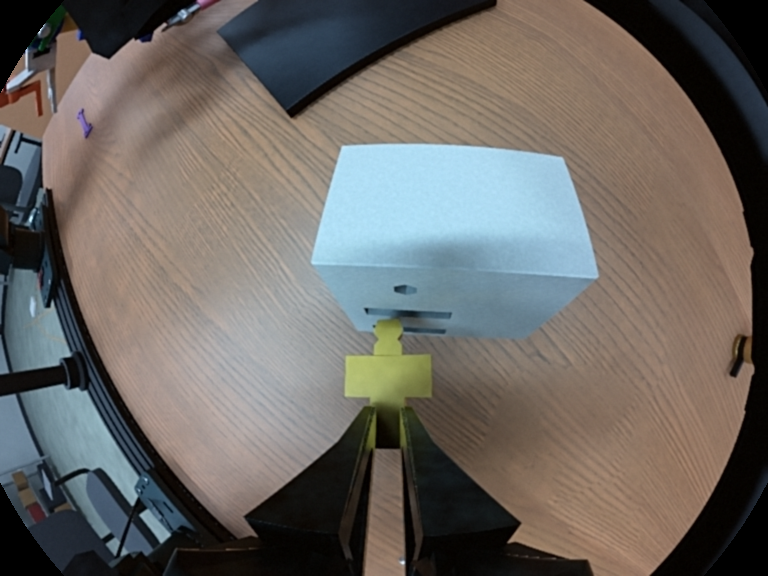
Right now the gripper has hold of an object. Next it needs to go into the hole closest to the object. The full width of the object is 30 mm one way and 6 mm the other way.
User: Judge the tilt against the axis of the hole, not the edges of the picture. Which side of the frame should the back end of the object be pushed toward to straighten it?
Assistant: Left

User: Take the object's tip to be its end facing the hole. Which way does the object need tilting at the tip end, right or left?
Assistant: Right

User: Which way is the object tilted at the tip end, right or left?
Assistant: Left

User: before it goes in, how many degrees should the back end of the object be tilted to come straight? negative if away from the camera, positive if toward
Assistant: +3.5°

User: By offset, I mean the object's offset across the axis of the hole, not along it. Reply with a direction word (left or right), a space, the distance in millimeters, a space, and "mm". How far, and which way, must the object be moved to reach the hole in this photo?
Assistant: right 7 mm

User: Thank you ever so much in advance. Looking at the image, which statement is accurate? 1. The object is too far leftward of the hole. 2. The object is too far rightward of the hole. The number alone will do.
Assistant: 1
